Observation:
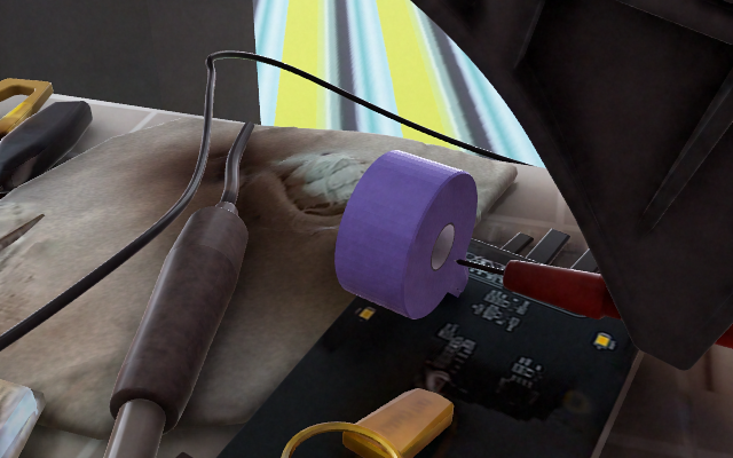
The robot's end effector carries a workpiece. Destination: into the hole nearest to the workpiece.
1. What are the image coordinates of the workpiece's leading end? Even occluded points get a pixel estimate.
(453, 260)
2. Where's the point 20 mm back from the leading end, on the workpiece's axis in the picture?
(534, 280)
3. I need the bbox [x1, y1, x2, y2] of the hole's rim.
[431, 224, 454, 269]
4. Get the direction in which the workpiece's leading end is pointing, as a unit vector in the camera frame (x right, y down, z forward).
[-0.90, -0.22, 0.37]
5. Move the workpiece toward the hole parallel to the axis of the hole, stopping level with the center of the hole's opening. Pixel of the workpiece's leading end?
(446, 257)
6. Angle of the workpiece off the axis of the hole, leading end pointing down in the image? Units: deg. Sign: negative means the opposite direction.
6
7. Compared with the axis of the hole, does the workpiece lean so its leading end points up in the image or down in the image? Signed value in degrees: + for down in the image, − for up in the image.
6
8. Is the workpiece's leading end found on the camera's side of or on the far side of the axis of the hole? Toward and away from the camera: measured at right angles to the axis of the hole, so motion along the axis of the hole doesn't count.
Far side
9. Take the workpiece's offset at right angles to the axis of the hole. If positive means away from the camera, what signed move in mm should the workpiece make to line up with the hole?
-5.3 mm
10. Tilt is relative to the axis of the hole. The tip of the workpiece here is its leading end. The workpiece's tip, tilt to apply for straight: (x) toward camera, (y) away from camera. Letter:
y
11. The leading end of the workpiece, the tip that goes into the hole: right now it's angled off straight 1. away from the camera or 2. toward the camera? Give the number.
2
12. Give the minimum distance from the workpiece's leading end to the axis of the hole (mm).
5.7
